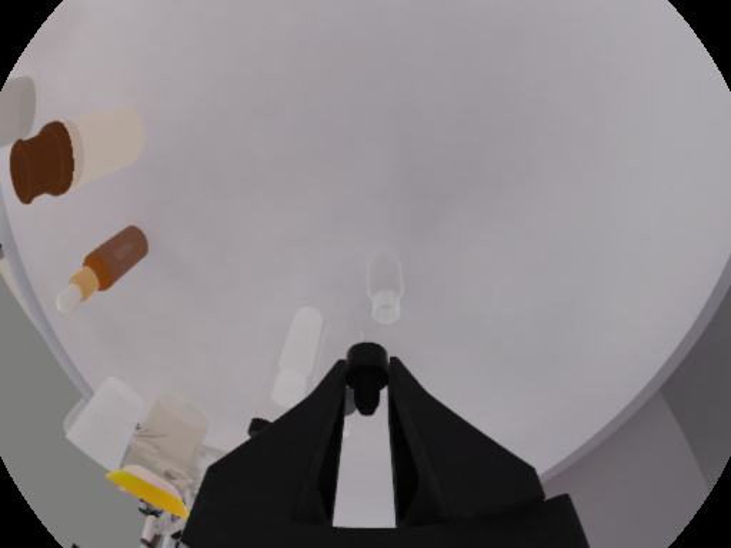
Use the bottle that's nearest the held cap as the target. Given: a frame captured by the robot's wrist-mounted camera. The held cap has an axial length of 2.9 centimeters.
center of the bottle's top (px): (386, 313)
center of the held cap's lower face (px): (367, 356)
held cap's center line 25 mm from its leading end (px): (366, 403)
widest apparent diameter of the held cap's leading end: 42 px
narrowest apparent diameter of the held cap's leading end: 29 px
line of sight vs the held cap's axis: 45 deg
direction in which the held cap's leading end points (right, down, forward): [0.02, -0.48, 0.88]
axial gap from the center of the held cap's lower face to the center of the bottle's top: 22 mm
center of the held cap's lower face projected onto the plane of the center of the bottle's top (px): (368, 324)
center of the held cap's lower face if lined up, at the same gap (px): (387, 345)
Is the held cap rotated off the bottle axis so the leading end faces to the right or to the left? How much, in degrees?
left, 1 deg
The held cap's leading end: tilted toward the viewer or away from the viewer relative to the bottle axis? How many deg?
away, 3 deg
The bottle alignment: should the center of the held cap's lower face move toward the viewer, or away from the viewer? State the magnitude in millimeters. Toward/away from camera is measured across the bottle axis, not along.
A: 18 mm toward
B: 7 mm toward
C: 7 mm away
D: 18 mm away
B
